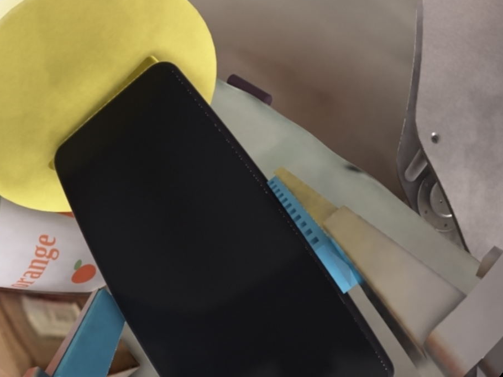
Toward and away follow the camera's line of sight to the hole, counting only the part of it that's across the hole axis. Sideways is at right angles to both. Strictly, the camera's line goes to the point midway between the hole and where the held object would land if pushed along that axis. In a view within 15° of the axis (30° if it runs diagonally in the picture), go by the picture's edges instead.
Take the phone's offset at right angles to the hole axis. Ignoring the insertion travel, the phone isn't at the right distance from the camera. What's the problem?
It's too close to the camera.
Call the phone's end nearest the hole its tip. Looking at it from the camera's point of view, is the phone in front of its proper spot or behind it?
front
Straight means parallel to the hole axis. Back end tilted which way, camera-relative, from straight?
Away from the camera.
